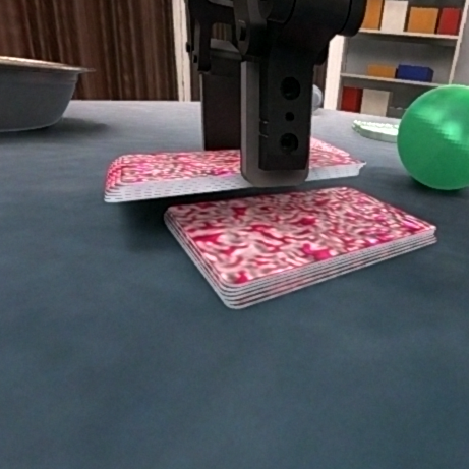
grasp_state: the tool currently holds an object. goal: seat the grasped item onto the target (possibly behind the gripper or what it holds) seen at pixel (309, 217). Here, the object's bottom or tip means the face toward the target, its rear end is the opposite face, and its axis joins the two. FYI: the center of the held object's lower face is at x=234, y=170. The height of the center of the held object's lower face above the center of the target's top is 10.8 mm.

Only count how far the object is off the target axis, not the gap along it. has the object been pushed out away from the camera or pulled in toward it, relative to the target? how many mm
pushed out away from the camera, 21.6 mm
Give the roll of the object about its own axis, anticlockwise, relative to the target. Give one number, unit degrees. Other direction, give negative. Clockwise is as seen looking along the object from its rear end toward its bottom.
-7
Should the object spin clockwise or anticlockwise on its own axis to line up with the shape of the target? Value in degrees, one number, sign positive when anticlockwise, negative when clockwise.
7
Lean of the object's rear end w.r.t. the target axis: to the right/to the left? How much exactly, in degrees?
5 degrees left
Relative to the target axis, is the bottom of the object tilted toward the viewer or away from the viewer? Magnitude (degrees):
3 degrees toward
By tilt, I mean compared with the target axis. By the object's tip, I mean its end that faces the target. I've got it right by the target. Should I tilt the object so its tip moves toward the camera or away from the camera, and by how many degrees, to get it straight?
Tip away from the camera, 3°
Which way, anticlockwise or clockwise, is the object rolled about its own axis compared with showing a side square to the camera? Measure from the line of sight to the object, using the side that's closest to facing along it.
anticlockwise
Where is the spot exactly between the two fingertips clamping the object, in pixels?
x=246, y=161
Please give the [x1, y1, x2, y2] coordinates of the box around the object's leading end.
[104, 154, 362, 203]
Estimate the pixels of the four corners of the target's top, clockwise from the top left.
x=163, y=207, x=347, y=186, x=441, y=227, x=226, y=289
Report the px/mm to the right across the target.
2.6
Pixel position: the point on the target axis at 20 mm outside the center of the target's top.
x=314, y=167
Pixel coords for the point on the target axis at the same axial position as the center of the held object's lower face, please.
x=312, y=191
